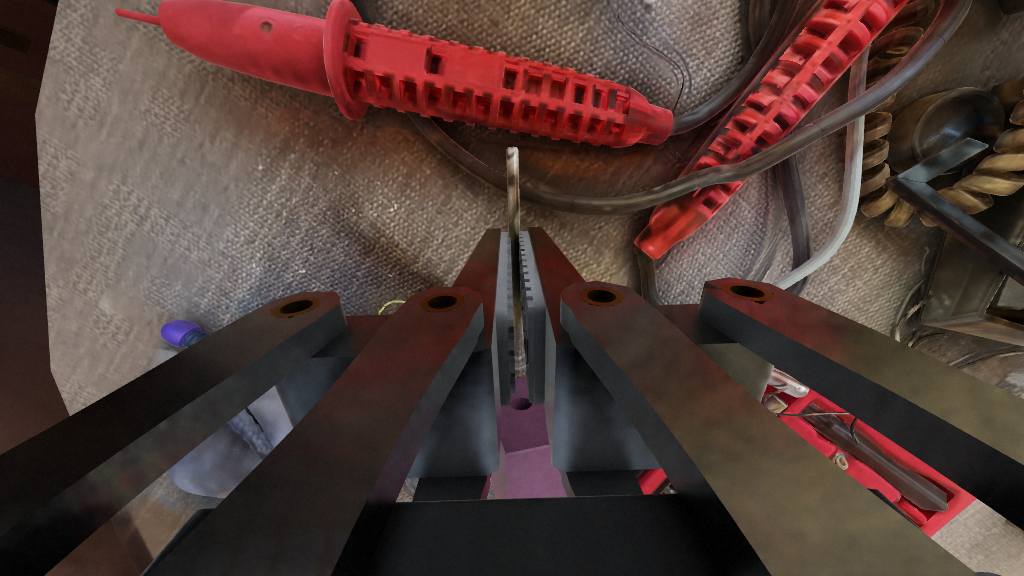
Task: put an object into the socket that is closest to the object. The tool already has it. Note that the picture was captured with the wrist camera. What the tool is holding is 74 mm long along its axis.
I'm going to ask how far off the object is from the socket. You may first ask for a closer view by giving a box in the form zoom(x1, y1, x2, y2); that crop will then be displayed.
zoom(460, 290, 670, 500)
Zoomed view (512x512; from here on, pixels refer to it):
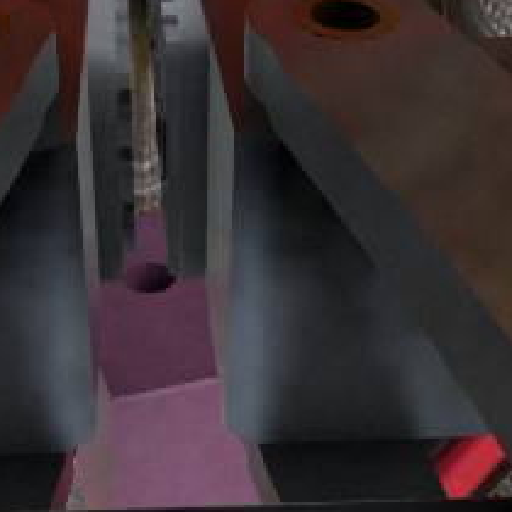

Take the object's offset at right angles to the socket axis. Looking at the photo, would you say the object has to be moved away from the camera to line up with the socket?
Yes

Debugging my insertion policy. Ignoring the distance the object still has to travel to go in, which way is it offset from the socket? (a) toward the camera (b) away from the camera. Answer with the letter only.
a

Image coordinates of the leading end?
[142, 188]

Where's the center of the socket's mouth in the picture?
[148, 277]

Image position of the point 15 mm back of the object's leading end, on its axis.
[139, 94]

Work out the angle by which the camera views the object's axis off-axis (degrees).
61

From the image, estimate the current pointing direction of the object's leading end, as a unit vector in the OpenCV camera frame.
[0.03, 0.96, 0.26]

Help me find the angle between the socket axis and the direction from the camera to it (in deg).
56

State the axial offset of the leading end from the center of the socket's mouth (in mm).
20

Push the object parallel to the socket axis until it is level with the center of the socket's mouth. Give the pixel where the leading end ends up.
[145, 308]

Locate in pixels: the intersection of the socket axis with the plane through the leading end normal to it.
[145, 163]

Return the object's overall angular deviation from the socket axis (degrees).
2

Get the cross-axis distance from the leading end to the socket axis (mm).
8
